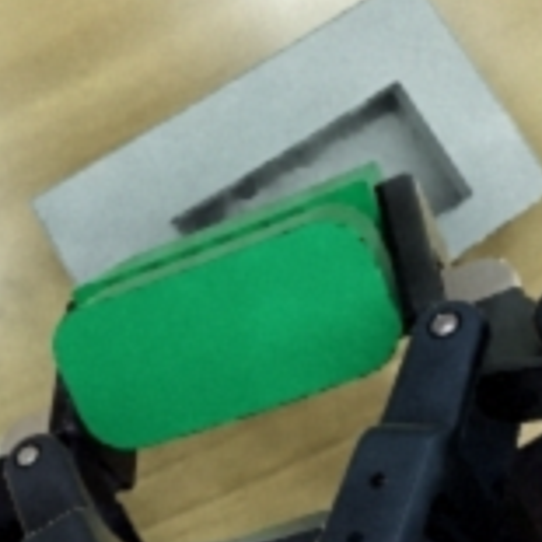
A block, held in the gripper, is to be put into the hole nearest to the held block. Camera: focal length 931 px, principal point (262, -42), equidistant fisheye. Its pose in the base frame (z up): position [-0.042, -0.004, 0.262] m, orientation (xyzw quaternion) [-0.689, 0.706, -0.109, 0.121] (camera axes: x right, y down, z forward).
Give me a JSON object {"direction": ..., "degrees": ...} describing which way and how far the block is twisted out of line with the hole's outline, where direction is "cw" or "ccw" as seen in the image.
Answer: {"direction": "cw", "degrees": 10}
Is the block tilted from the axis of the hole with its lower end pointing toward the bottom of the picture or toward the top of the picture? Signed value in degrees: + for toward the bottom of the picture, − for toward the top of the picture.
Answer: -11
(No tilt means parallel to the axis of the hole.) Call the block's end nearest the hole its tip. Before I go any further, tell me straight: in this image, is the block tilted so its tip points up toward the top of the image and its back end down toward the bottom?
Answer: Yes
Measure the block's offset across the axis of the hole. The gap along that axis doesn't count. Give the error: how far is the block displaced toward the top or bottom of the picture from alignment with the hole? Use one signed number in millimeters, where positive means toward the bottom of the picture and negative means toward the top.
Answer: +15.0 mm
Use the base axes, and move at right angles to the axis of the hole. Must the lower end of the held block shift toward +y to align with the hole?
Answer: No
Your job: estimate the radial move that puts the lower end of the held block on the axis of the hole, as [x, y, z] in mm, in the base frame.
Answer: [14.8, -11.7, 0.0]
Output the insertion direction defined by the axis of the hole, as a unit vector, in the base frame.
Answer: [0.00, 0.00, -1.00]
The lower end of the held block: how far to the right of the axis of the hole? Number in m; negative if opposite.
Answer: -0.0114
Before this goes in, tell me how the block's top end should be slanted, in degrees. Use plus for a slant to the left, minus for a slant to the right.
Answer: -9°
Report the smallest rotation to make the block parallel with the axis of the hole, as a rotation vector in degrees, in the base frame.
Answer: [9, 11, 0]
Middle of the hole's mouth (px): (322, 210)
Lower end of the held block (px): (274, 273)
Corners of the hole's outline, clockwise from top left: (167, 221), (397, 79), (474, 194), (242, 342)
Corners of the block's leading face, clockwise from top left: (127, 257), (375, 159), (428, 284), (178, 375)
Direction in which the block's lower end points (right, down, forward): [0.17, 0.12, 0.98]
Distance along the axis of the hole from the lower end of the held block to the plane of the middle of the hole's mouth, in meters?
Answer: Unclear from nearly end-on: about 0.0000 to 0.0180 m. A side view would help.
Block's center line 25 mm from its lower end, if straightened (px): (273, 274)
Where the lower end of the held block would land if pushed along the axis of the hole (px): (274, 272)
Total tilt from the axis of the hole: 14 degrees
